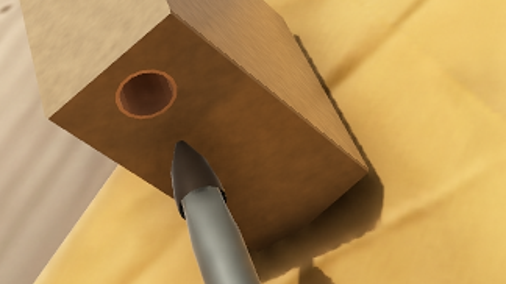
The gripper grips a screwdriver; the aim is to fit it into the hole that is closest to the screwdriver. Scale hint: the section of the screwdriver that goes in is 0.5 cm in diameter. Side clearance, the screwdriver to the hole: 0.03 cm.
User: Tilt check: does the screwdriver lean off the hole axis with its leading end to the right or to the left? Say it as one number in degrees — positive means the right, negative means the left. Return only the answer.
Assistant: 0
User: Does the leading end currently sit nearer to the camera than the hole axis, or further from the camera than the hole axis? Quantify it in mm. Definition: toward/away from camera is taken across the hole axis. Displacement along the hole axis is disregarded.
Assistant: 7.1 mm further
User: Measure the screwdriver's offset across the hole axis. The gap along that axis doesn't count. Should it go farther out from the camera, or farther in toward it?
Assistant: Farther in toward the camera, 7.1 mm.
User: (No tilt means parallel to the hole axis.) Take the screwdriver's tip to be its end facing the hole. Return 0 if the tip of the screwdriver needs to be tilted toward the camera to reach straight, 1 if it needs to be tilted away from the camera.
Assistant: 1
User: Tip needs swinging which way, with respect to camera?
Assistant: Away from the camera.
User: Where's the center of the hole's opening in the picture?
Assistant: (146, 94)
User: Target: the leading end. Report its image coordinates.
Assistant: (180, 144)
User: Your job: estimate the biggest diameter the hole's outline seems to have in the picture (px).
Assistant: 56
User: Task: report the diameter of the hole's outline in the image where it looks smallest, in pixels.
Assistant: 42
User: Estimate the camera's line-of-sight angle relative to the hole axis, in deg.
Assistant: 36
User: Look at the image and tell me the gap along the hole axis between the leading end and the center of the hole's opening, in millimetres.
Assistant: 1.5
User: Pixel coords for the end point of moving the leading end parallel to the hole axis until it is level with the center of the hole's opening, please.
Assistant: (177, 136)
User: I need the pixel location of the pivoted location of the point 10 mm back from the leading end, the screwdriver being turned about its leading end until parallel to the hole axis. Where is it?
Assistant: (201, 200)
